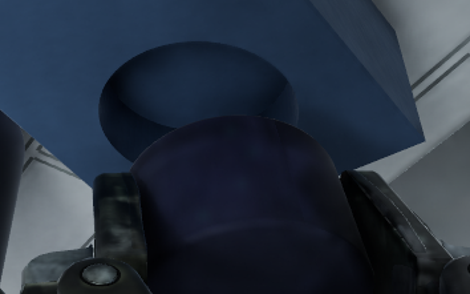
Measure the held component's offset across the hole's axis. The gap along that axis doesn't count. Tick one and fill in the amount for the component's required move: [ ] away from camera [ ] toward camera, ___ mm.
Away from camera, 0.9 mm
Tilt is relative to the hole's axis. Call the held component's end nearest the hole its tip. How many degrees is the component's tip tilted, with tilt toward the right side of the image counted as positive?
-7°
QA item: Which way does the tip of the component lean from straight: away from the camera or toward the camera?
The tip leans 5° away from the camera.
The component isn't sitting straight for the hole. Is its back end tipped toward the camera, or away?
Toward
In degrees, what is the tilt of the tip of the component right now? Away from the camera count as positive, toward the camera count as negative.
+5°
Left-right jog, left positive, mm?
6.0 mm
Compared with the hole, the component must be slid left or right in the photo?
Left
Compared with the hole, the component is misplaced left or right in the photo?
Right
